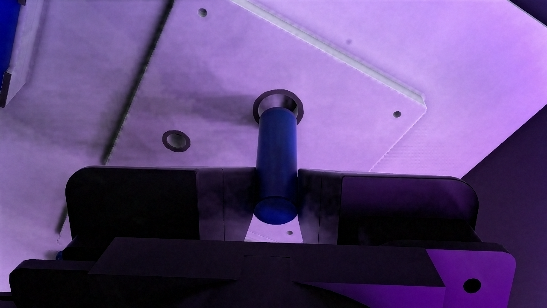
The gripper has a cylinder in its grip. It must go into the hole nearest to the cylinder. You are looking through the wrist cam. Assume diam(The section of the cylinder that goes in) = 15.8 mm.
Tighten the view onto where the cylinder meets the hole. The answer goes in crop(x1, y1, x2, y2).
crop(190, 80, 380, 270)
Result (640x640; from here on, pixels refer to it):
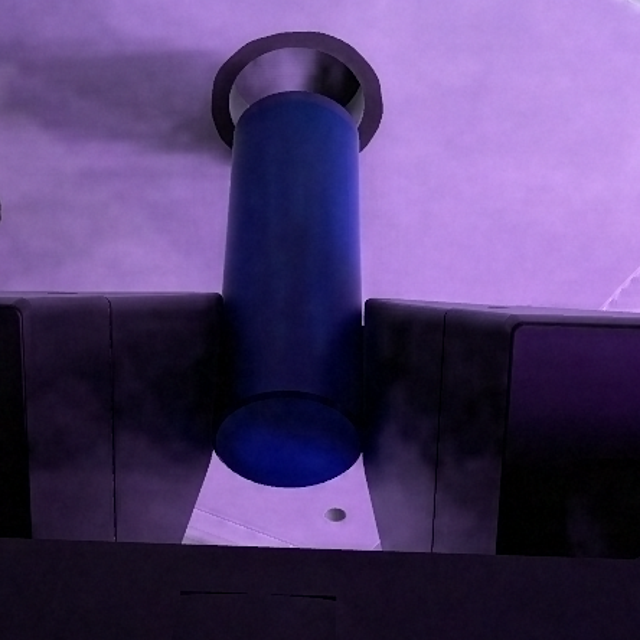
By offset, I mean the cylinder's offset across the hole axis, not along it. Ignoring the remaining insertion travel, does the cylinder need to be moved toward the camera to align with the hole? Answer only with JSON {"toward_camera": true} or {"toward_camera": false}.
{"toward_camera": true}
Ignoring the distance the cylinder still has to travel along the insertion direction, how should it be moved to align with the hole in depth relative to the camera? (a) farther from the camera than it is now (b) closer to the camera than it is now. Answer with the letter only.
b
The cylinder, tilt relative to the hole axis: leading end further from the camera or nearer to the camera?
nearer
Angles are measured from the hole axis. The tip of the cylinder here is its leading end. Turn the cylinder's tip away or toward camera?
away
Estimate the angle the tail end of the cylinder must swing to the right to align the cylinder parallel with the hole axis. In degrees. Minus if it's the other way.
0
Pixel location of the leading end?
(296, 137)
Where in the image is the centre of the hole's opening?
(296, 104)
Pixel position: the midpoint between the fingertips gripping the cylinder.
(304, 330)
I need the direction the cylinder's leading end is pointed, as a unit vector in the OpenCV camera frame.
[0.02, -0.70, 0.72]
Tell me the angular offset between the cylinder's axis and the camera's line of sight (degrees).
40
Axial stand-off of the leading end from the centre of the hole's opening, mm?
3.2 mm
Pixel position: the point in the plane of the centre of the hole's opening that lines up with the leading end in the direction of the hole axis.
(296, 122)
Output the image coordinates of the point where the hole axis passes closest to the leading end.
(296, 119)
